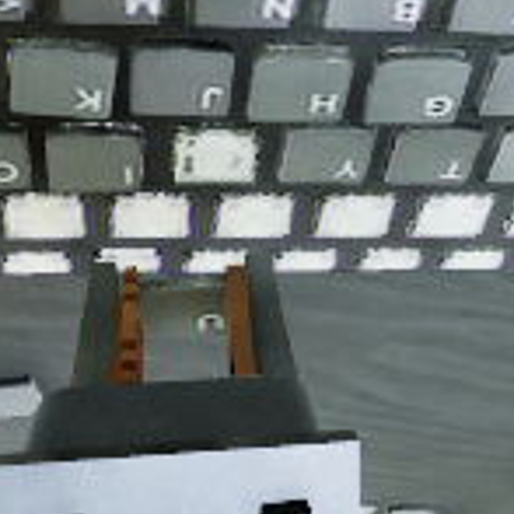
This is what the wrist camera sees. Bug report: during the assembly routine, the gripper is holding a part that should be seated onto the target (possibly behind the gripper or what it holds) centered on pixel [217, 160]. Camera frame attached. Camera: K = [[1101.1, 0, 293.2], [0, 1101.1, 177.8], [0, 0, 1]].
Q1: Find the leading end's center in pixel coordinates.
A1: (183, 302)

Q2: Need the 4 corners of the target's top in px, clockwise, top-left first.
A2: (177, 134), (261, 135), (254, 183), (174, 183)

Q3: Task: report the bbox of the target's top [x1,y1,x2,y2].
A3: [174, 134, 261, 183]

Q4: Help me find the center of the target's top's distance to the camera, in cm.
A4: 18.7 cm

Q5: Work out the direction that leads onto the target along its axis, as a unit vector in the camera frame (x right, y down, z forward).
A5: [-0.09, -0.79, 0.60]

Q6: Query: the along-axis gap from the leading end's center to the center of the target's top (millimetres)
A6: 25

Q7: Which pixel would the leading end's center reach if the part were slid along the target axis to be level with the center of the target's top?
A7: (178, 178)

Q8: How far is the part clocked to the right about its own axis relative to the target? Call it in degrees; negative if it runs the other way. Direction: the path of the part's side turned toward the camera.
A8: -4

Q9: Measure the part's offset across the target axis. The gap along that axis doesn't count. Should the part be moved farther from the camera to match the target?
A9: No

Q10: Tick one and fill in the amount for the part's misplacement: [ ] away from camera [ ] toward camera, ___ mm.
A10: Away from camera, 5 mm

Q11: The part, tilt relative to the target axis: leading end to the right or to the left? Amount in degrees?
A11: 0 degrees

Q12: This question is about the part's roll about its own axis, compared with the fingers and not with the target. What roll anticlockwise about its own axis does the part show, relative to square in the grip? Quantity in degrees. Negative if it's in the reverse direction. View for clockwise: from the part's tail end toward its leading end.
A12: -1
